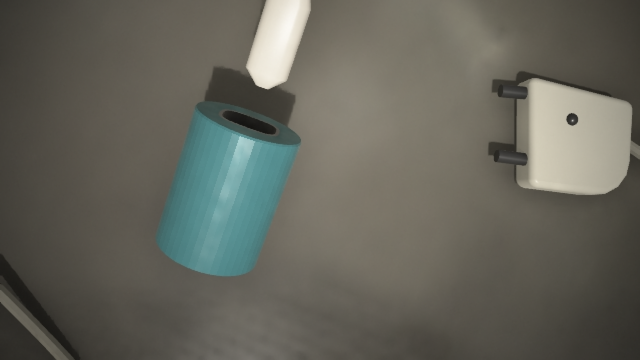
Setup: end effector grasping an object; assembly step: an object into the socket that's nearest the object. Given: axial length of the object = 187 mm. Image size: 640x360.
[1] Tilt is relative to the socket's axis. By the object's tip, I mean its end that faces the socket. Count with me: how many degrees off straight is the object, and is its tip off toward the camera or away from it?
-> 3 degrees, away from the camera.
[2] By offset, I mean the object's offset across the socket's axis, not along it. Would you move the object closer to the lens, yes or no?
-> Yes
